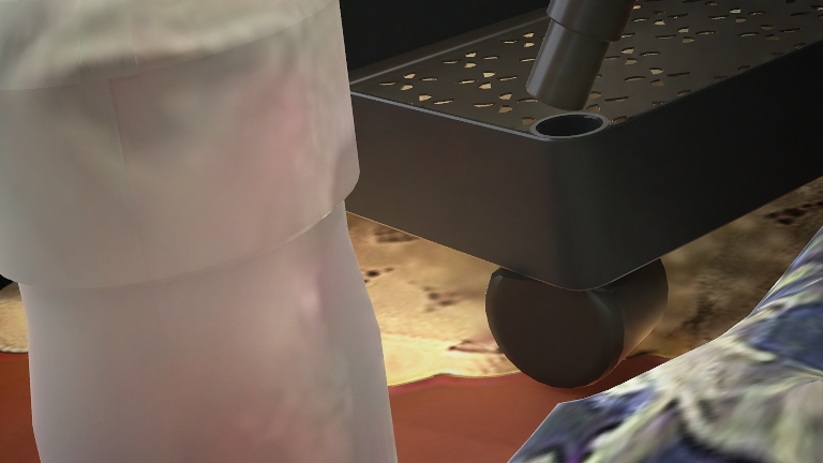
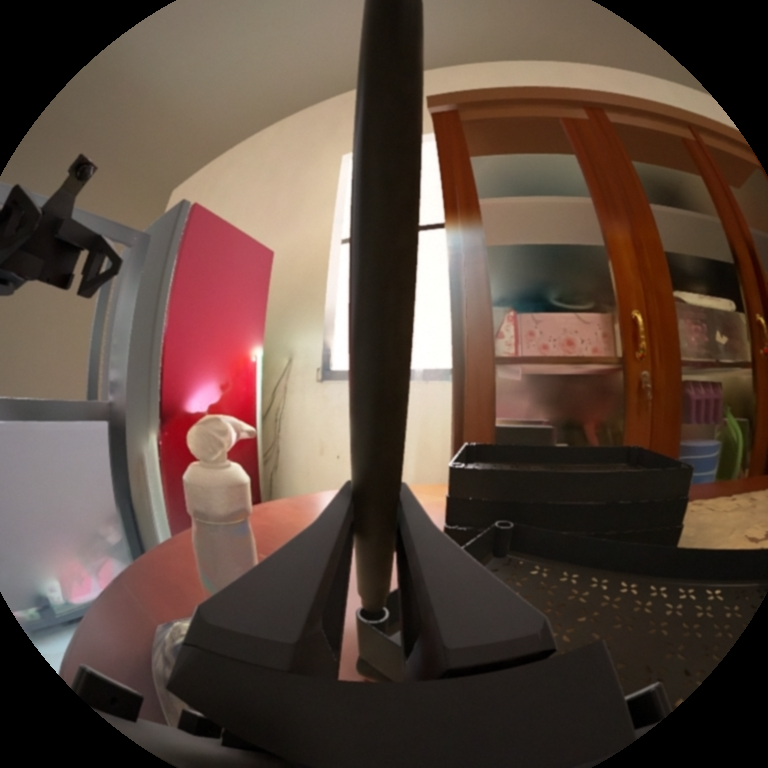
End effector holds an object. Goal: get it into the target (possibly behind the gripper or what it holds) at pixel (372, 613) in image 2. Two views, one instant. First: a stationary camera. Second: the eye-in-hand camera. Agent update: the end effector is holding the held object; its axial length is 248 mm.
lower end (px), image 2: (373,602)
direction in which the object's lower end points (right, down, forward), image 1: [-0.32, 0.86, 0.39]
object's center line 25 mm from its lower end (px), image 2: (373,582)
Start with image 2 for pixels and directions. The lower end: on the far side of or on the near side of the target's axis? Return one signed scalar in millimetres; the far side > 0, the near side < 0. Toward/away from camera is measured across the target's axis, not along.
2.7
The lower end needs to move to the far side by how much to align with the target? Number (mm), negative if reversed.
-2.7
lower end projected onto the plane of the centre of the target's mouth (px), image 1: (556,126)
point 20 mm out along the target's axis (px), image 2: (373,586)
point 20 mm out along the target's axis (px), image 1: (561,36)
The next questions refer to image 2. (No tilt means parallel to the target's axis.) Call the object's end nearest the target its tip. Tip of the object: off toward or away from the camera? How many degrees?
Away, 26°
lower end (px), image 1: (554,98)
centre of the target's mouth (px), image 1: (569,125)
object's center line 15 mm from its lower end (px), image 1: (579,35)
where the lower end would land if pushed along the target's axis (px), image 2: (373,610)
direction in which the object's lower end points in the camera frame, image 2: [-0.03, 0.91, 0.40]
